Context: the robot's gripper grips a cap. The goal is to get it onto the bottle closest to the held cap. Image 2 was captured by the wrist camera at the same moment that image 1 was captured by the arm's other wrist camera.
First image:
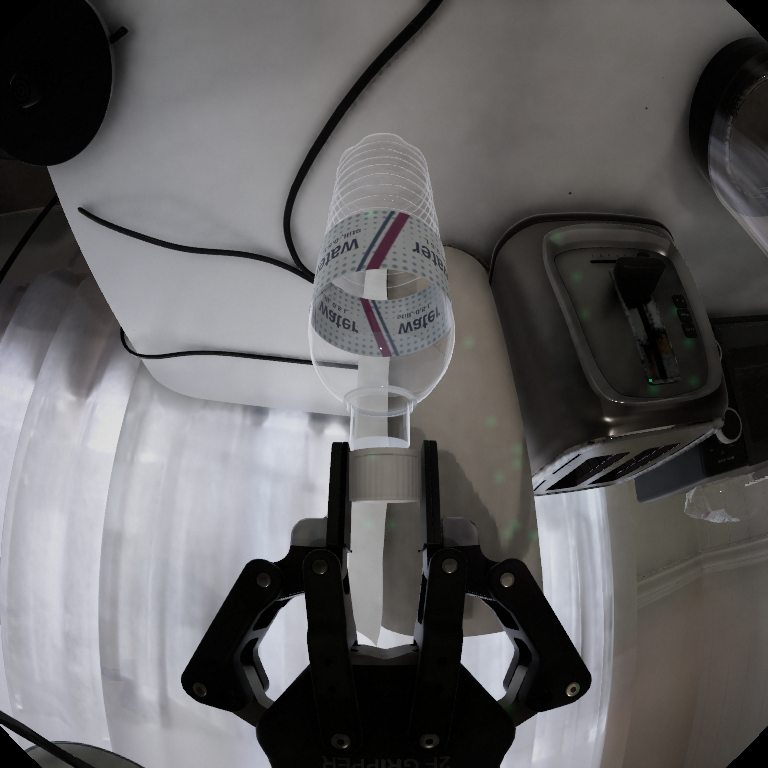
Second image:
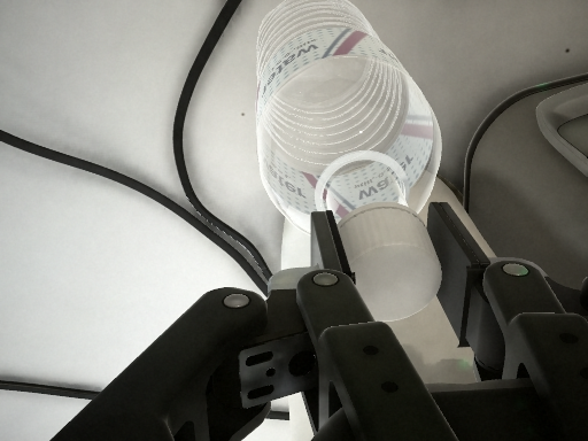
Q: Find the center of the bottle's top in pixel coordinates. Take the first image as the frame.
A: x=379, y=445

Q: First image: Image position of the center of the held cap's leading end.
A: x=384, y=454

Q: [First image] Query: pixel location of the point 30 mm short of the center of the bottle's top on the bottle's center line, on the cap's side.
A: x=378, y=527

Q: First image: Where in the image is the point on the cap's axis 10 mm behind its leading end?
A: x=384, y=480

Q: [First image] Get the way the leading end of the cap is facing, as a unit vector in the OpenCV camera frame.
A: [-0.01, -0.93, 0.37]

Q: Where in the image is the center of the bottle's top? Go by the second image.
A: x=371, y=223

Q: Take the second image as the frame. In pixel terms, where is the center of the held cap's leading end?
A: x=378, y=242

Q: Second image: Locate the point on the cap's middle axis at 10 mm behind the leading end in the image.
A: x=385, y=265

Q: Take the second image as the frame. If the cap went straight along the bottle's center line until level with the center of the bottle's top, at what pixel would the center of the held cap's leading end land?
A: x=376, y=239

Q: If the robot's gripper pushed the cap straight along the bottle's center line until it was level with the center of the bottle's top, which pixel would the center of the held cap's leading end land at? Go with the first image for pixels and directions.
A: x=384, y=449

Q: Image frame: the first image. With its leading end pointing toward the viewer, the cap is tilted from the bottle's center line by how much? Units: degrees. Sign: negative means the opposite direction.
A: 5.1

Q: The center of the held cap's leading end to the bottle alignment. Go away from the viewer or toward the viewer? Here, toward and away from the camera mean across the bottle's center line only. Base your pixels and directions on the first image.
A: toward

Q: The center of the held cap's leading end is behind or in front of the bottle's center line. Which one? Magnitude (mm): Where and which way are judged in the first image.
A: behind, 5 mm

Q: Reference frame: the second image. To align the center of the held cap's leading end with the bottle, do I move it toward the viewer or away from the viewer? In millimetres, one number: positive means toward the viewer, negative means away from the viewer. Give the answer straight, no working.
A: 5

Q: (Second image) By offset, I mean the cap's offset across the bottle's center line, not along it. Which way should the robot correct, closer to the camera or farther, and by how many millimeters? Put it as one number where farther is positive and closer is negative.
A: -5 mm
